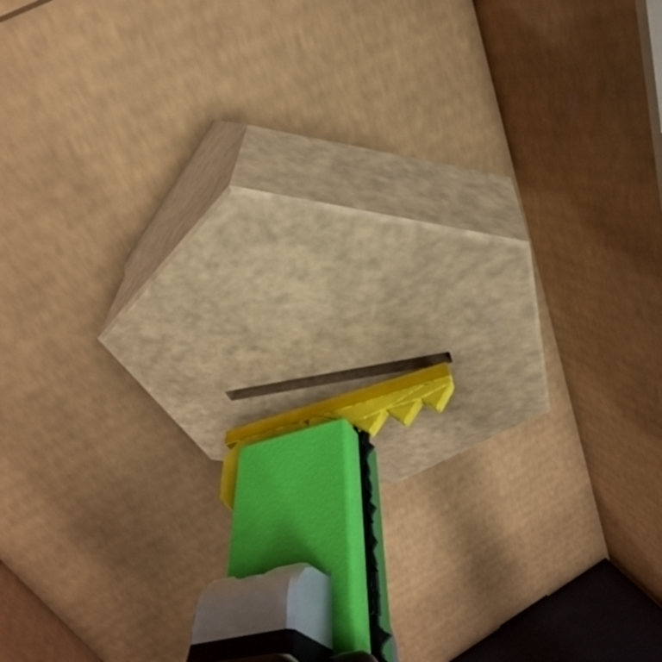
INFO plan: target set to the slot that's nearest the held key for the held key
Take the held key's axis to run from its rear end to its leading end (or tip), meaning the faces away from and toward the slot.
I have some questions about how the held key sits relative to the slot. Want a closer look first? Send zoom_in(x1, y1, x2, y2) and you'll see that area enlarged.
zoom_in(160, 260, 530, 630)
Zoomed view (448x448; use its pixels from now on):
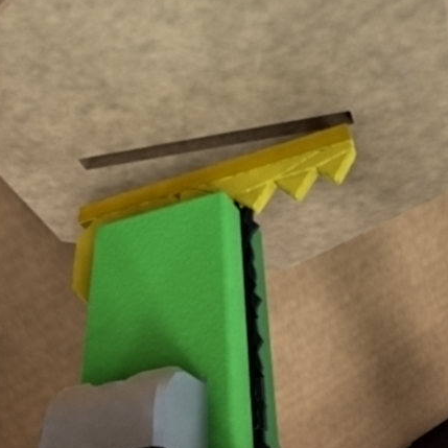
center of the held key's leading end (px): (207, 171)
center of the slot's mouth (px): (209, 142)
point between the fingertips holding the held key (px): (181, 231)
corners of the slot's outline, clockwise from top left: (77, 159), (350, 110), (354, 123), (85, 170)
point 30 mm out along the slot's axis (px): (199, 302)
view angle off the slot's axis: 52 degrees
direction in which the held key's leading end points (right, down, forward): [-0.03, -0.73, 0.69]
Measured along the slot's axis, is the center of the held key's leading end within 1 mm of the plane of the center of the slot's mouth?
no
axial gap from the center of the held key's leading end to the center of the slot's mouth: 6.7 mm
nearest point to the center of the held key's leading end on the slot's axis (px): (207, 173)
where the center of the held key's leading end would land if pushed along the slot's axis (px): (209, 140)
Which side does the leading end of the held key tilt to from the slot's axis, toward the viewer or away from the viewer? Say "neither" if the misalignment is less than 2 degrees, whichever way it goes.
neither
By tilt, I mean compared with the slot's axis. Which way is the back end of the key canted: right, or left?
It's canted right.
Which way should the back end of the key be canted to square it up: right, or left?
It should be canted left.
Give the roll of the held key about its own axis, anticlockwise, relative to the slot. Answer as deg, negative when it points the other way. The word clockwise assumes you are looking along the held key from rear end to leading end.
6
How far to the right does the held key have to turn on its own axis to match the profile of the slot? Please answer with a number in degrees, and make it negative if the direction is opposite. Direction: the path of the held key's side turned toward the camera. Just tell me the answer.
6
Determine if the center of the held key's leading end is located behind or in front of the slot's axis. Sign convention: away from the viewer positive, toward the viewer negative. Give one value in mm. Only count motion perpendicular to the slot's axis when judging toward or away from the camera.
-0.5
